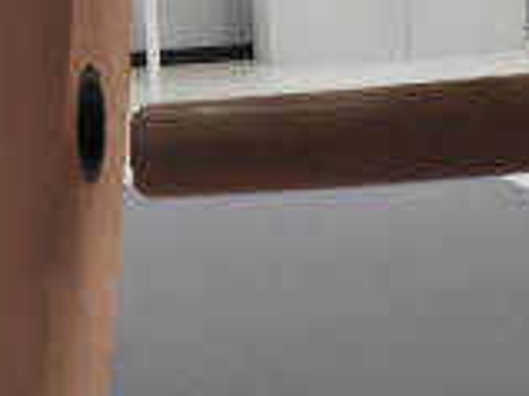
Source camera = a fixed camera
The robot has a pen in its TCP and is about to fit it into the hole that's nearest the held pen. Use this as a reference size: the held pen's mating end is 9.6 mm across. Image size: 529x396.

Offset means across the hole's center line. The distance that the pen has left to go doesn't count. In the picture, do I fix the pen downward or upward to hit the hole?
Fix it upward in the picture.
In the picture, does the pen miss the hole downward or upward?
It misses downward in the picture.
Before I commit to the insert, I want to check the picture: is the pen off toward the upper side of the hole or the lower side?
It's off toward the lower side in the picture.
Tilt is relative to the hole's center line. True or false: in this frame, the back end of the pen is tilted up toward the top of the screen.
True
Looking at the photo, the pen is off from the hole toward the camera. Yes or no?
Yes
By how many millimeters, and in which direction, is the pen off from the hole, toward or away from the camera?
4.0 mm toward the camera
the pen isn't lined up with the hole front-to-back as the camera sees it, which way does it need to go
back, away from the camera
